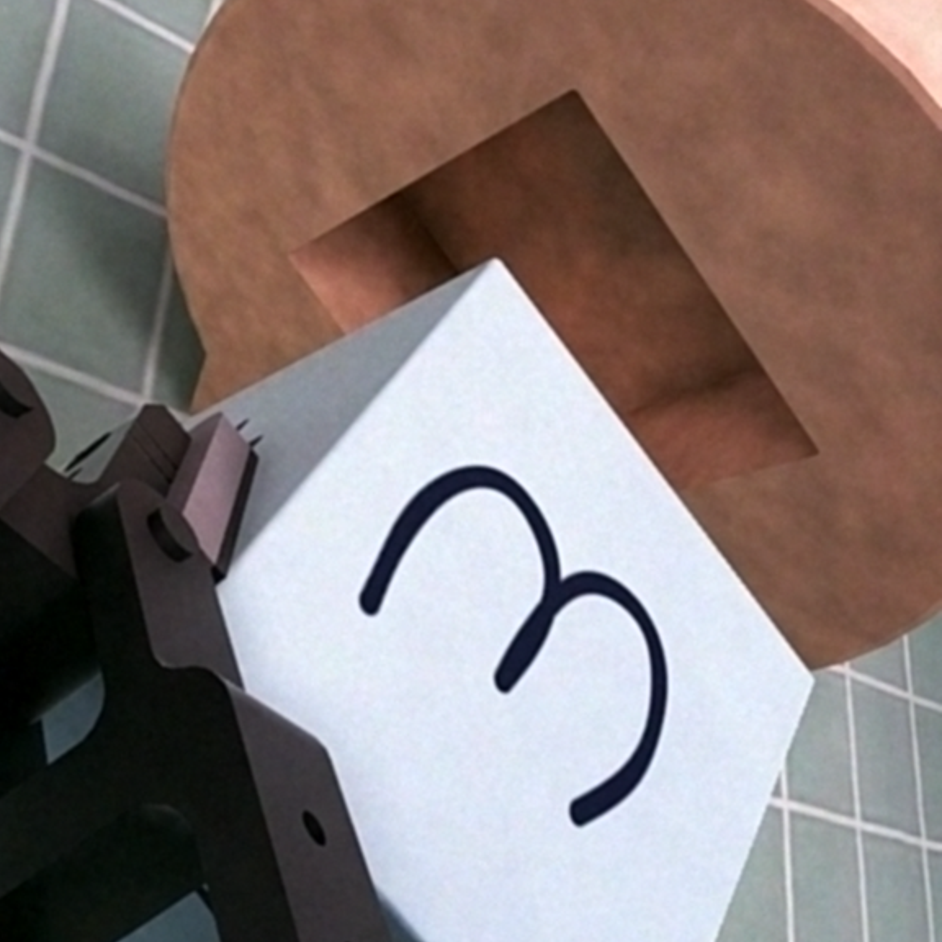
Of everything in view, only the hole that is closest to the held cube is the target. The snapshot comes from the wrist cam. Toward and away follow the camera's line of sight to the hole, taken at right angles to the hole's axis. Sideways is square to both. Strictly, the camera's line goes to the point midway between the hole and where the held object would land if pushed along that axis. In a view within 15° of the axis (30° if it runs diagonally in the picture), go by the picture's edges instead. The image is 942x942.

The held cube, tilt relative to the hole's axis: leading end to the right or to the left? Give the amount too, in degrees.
0°
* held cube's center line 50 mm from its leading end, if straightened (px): [278, 805]
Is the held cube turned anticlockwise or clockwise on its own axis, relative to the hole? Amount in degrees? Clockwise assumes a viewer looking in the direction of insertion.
anticlockwise, 2°
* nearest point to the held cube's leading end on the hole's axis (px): [397, 518]
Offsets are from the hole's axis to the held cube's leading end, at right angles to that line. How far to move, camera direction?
7.2 mm away from the camera.
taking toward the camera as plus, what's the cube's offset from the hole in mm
+7.2 mm
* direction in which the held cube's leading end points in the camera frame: [0.52, -0.56, 0.64]
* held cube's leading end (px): [469, 534]
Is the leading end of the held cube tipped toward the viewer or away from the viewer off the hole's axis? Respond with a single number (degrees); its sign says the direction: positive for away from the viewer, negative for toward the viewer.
0
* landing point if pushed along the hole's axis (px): [596, 353]
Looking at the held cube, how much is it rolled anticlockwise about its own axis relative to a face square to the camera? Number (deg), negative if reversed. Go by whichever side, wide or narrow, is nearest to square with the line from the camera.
-26
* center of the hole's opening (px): [530, 345]
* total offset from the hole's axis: 12.0 mm
